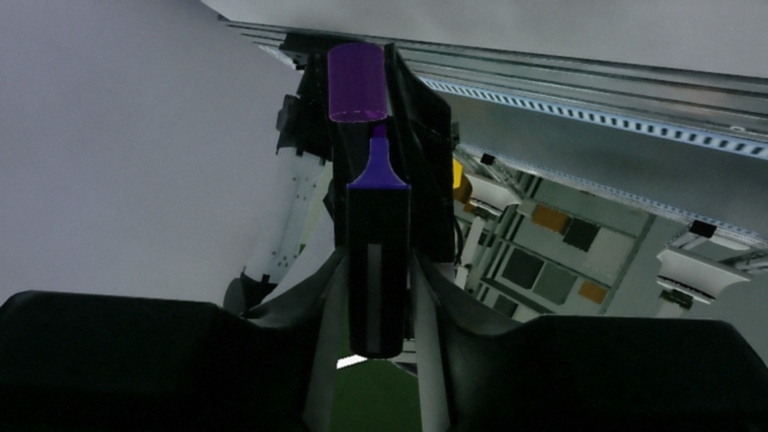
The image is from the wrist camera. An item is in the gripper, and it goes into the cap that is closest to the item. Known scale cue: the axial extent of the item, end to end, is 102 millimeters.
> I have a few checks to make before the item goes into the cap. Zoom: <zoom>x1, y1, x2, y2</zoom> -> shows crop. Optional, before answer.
<zoom>300, 30, 480, 210</zoom>
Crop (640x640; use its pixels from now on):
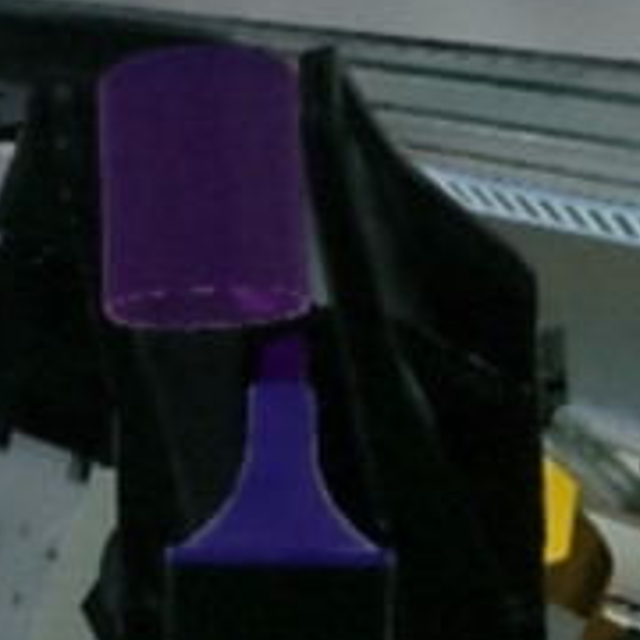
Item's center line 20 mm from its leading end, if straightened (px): (290, 498)
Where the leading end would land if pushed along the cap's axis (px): (281, 273)
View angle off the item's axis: 79.0°

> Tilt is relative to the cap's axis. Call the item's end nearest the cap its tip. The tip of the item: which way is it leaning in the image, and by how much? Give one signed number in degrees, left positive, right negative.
-2.9°

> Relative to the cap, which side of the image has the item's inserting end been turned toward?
Right
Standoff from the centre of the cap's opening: 7.1 mm

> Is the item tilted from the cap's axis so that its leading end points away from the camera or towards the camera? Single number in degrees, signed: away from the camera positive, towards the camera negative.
-5.0

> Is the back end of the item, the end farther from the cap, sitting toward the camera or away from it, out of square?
Away from it
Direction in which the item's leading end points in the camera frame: [0.02, -1.00, -0.07]

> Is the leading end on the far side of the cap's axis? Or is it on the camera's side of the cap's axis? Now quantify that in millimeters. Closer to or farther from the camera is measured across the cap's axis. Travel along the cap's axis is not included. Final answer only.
12.9 mm to the camera's side

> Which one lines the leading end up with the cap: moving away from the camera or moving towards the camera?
Away
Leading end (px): (283, 332)

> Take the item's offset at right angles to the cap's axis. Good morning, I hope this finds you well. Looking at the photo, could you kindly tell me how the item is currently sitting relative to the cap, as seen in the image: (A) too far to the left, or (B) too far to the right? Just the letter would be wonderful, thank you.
B

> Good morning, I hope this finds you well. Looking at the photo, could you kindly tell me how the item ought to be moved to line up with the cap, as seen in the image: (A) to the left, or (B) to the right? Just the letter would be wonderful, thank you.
A
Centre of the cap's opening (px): (207, 308)
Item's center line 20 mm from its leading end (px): (281, 500)
